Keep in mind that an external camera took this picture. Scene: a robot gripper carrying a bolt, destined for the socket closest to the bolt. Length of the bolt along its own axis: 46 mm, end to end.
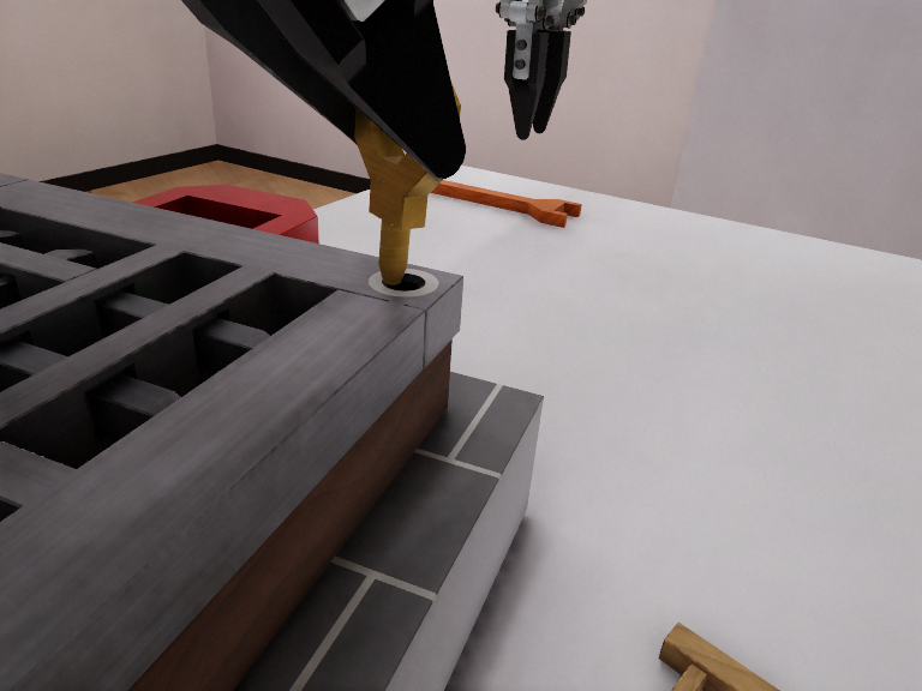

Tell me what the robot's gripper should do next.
Swing the bolt's top 3.2° left, pivoting on its lower end. Move the bolt 2.6 mm right and 2.0 mm farther from the camera. Then slide it straight in.
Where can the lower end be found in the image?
(391, 282)
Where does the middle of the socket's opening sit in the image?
(403, 282)
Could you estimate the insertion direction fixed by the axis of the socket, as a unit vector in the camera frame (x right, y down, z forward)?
[-0.07, 0.87, 0.48]
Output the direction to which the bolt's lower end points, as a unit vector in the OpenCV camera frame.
[-0.12, 0.88, 0.45]
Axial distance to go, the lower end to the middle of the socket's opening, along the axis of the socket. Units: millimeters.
0.8 mm
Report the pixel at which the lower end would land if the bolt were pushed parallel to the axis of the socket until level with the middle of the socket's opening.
(391, 285)
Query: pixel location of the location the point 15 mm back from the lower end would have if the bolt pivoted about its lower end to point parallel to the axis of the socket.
(392, 213)
